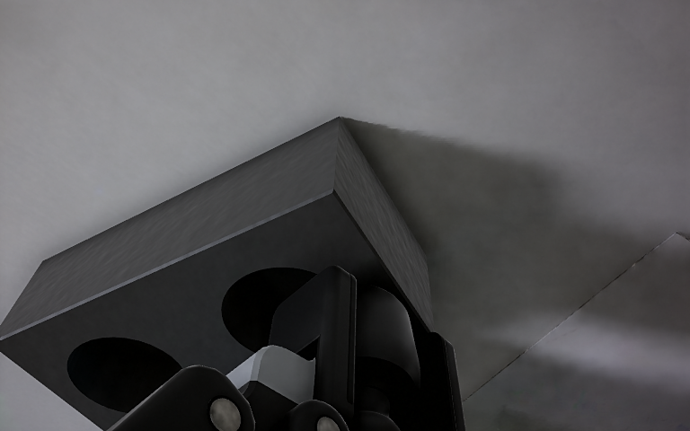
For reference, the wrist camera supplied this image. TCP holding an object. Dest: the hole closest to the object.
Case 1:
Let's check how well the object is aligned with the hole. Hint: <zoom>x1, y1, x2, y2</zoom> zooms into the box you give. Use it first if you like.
<zoom>80, 11, 500, 431</zoom>
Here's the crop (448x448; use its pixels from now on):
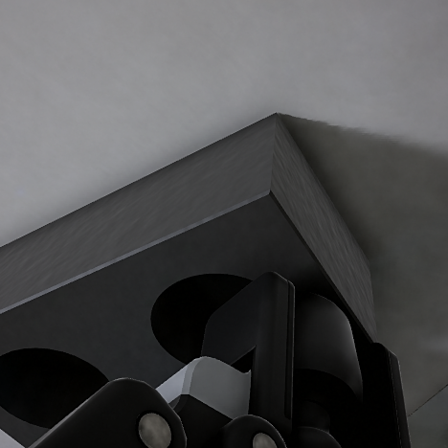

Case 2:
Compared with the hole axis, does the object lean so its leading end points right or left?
left

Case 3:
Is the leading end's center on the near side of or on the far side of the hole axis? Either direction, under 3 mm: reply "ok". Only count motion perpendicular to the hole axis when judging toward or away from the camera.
ok

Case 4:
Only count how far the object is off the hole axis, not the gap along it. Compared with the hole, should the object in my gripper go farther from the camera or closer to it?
It should go farther from the camera.

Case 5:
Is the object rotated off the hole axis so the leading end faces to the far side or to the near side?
far side

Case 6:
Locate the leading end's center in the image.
(290, 336)

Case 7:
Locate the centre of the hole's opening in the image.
(221, 326)

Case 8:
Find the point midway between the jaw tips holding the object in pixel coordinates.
(302, 334)

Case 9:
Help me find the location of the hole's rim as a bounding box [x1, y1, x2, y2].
[150, 273, 292, 373]

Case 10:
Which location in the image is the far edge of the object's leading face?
(285, 380)

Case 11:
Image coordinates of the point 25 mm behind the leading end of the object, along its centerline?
(297, 424)

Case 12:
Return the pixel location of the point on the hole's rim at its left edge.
(150, 320)

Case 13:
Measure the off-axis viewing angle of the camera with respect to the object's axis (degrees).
42°

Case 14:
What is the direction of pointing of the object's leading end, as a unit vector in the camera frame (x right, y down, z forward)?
[-0.05, -0.53, 0.85]

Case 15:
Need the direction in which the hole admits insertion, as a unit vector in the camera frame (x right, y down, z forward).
[0.03, -0.60, 0.80]

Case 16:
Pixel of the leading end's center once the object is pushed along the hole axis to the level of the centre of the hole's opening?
(290, 327)

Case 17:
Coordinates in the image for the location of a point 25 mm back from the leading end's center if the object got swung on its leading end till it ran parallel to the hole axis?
(287, 431)
